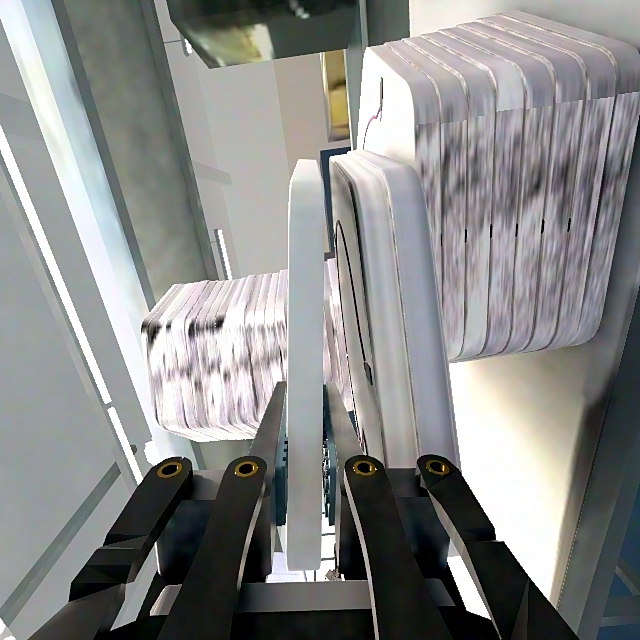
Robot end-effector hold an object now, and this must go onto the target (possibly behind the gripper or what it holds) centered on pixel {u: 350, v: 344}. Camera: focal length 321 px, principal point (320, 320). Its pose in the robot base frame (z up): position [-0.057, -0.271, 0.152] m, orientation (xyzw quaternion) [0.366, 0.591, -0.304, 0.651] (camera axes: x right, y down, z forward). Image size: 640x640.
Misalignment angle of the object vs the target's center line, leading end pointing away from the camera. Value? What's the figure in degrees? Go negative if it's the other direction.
+5
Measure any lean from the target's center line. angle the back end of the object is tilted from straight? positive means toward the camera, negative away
+5°
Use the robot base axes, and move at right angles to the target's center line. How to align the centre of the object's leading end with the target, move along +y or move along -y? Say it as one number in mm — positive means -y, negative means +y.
+2.3
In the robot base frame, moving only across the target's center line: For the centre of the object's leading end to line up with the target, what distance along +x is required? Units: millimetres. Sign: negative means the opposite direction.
+1.2
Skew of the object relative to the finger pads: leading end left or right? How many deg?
90° right
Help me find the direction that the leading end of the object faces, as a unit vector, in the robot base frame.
[0.15, 0.01, -0.99]
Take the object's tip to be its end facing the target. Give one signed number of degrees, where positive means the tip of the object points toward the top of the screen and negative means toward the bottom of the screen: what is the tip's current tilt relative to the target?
-7
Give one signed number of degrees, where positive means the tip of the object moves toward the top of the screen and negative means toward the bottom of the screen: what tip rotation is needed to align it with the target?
7
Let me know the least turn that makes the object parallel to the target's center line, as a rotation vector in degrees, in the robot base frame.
[0, 8, 0]
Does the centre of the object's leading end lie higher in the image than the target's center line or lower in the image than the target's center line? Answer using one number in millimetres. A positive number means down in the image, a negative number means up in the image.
+0.5
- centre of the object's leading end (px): (314, 349)
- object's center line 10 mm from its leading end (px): (300, 349)
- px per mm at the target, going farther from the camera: 0.1
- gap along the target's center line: 26.2 mm
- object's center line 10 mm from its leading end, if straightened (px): (301, 350)
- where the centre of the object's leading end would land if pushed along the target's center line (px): (350, 345)
